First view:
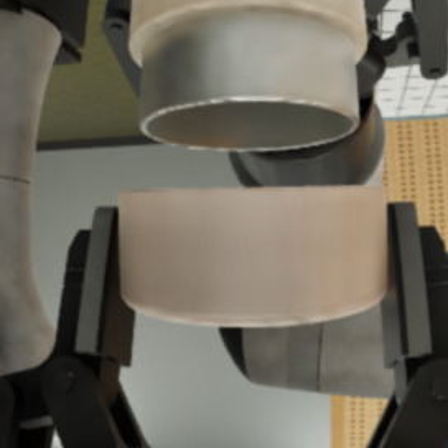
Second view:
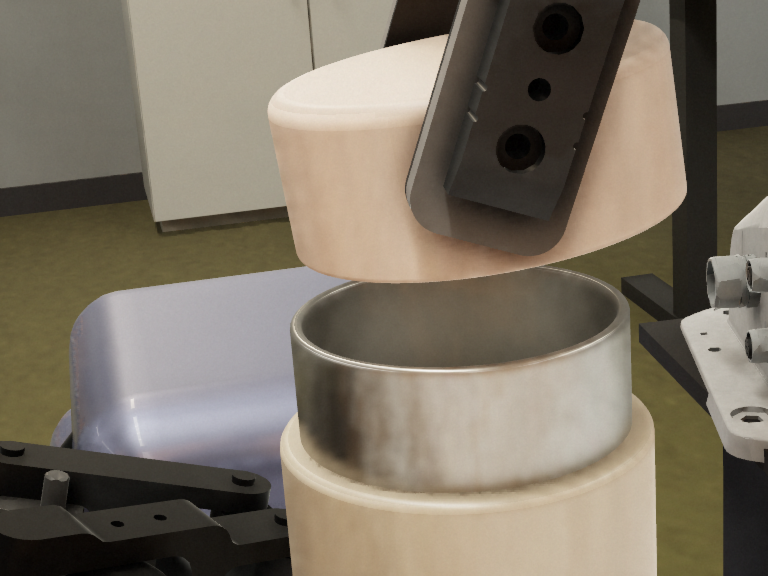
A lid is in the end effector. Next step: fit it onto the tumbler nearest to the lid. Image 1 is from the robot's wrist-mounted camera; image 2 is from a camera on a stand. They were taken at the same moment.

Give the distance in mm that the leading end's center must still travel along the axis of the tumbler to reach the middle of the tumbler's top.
15.6 mm
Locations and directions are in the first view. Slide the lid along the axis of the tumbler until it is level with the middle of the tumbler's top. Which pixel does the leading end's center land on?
(251, 125)
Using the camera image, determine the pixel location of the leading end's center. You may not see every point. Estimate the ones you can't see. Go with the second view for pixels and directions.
(489, 216)
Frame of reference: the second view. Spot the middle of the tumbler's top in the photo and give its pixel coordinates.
(458, 309)
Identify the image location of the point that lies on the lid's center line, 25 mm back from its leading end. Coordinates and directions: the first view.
(253, 292)
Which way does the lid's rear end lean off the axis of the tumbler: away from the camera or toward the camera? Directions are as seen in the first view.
Away
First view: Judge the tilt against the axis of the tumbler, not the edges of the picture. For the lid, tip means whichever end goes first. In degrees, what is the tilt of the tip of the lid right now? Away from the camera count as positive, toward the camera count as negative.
-6°
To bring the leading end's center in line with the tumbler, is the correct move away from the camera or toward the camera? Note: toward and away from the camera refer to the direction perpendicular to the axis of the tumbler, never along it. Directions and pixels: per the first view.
Away
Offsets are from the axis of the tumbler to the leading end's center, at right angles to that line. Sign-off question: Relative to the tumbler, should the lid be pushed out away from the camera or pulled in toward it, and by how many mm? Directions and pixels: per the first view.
Out away from the camera, 5.9 mm
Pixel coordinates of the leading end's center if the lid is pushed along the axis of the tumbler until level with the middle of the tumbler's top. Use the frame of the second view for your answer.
(493, 307)
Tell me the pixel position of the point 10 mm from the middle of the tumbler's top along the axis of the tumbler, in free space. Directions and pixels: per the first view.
(250, 169)
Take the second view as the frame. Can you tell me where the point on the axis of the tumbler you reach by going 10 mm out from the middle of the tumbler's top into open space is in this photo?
(454, 251)
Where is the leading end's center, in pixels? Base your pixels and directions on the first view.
(252, 189)
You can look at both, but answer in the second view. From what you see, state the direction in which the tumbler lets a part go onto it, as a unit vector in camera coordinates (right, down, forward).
[0.07, 0.95, 0.30]
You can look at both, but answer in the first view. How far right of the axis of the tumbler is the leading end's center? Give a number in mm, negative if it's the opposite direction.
0.4
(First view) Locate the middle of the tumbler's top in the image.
(249, 131)
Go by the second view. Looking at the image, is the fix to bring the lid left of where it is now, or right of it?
The fix is to bring it left.
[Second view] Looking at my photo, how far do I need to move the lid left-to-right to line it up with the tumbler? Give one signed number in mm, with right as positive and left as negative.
-5.9 mm
